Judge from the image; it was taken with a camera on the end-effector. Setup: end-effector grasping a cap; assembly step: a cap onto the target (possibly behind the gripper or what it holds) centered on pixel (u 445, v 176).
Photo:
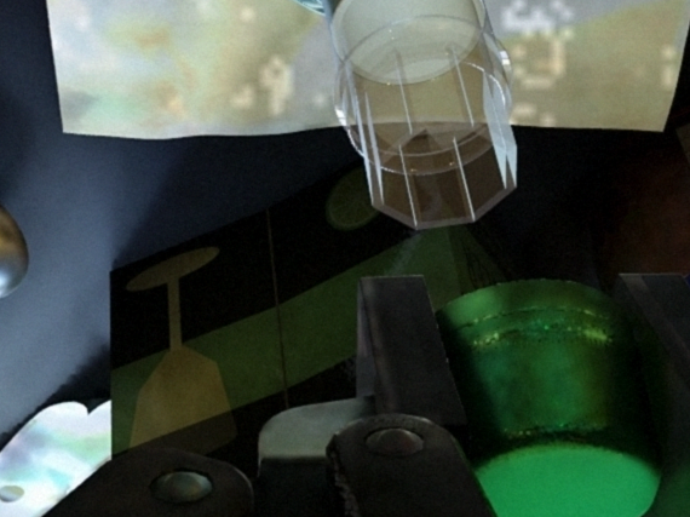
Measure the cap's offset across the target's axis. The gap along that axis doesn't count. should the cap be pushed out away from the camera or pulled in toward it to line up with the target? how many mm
pushed out away from the camera, 6.7 mm
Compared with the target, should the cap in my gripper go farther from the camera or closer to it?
It should go farther from the camera.
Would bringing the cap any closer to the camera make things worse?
Yes
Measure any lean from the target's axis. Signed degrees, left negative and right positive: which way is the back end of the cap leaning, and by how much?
-3°
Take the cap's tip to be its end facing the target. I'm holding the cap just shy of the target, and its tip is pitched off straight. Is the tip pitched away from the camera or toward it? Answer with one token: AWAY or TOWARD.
TOWARD
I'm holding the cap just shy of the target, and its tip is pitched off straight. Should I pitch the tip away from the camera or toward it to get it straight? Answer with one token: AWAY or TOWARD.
AWAY
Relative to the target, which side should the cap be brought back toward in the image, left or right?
Left
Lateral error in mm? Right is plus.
4.0 mm
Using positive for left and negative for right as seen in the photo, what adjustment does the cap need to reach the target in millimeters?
+4.0 mm
